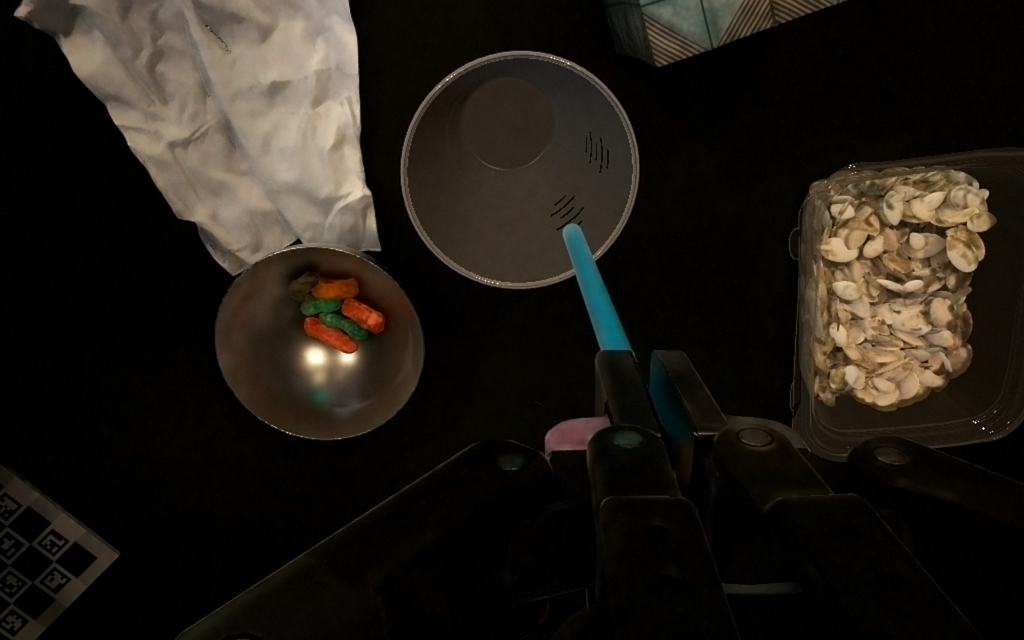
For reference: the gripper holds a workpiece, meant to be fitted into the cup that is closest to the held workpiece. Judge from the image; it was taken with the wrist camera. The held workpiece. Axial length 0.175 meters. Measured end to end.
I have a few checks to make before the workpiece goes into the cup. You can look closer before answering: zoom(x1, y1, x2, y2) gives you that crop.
zoom(250, 0, 800, 550)
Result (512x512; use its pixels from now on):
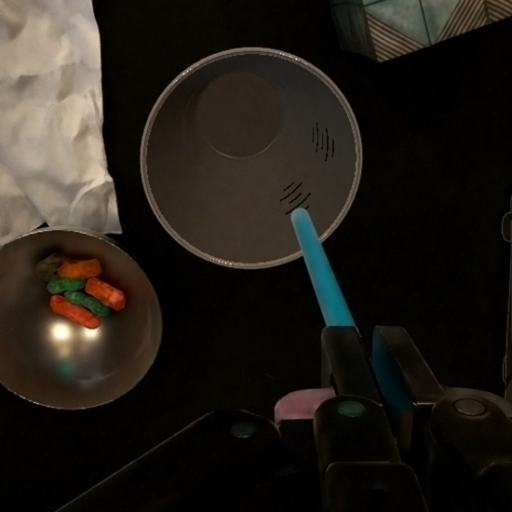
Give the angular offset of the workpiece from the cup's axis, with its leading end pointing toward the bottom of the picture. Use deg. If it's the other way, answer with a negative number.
-1
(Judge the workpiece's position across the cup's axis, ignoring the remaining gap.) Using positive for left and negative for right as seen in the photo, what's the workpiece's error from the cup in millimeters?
-17.3 mm
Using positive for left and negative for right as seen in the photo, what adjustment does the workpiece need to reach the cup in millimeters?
+17.3 mm
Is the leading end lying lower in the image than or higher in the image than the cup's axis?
lower
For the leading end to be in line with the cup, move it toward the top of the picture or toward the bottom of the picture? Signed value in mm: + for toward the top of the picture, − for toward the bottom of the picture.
13.5
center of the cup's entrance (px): (251, 163)
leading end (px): (299, 215)
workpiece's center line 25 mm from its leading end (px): (306, 233)
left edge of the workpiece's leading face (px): (290, 216)
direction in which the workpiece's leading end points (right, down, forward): [-0.03, -0.36, 0.93]
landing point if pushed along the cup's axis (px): (290, 194)
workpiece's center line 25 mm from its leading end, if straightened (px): (306, 232)
